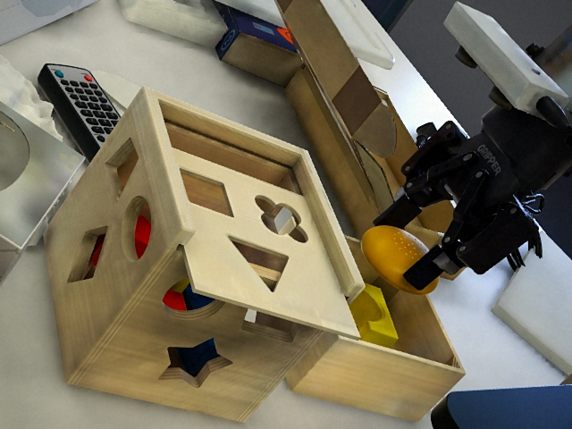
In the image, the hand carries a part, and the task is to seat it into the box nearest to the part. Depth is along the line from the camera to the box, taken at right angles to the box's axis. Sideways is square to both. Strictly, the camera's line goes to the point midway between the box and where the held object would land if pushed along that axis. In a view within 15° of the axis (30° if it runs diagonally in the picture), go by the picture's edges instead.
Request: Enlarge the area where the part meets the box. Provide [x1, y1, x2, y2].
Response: [210, 60, 530, 380]
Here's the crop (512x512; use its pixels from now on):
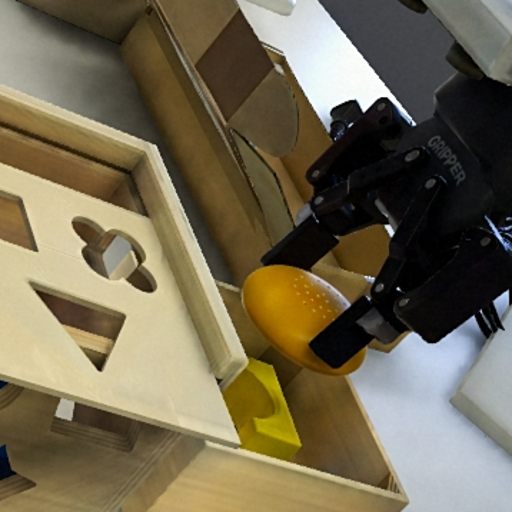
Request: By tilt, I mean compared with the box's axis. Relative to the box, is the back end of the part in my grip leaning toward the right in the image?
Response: No
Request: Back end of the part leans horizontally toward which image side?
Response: Left
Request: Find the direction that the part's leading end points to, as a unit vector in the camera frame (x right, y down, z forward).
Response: [-0.50, 0.72, 0.48]
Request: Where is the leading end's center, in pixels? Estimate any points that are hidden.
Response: (298, 327)
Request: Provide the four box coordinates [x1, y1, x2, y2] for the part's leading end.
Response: [240, 278, 356, 378]
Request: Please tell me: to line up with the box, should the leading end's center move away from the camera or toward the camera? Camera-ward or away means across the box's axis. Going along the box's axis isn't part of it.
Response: Toward
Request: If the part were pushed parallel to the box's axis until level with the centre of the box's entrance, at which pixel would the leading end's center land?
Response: (276, 352)
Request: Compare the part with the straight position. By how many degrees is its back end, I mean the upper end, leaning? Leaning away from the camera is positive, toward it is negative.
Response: -2°
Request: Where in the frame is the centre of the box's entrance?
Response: (268, 374)
